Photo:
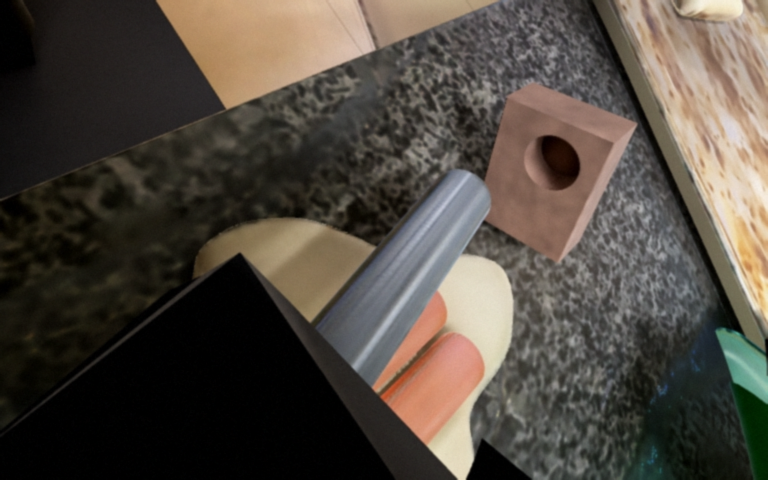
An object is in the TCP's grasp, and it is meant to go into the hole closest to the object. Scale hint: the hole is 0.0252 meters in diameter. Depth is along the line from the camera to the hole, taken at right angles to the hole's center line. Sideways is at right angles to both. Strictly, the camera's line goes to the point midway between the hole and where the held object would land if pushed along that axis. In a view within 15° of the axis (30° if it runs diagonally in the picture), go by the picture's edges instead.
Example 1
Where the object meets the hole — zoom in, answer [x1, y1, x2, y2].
[220, 0, 670, 450]
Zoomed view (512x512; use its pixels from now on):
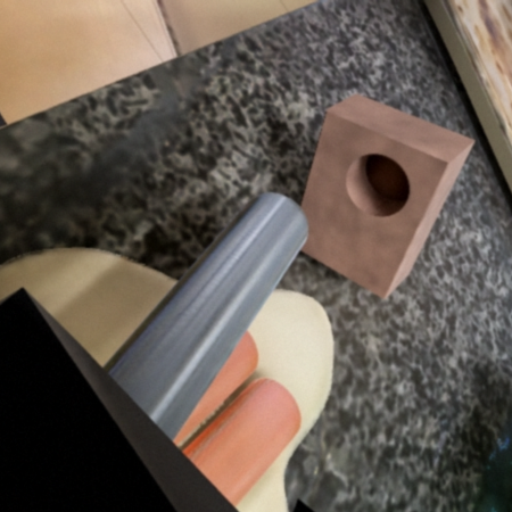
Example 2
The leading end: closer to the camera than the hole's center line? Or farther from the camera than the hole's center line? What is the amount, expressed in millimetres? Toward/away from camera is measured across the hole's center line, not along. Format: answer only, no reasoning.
6.8 mm farther
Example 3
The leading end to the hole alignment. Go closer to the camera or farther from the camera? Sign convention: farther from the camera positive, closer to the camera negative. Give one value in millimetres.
-6.8
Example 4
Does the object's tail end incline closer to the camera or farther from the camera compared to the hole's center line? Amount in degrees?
6° closer
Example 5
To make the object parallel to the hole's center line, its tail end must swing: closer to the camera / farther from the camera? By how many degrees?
6° farther
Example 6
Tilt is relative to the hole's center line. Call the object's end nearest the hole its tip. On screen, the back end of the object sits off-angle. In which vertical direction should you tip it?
Up
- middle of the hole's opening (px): [376, 186]
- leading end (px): [275, 222]
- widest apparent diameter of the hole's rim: 67 px
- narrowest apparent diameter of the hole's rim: 59 px
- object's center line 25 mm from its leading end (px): [244, 263]
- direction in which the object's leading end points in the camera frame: [0.50, -0.57, 0.66]
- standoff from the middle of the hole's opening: 47.8 mm
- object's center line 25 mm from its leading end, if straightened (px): [229, 255]
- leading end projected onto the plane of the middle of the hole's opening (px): [347, 173]
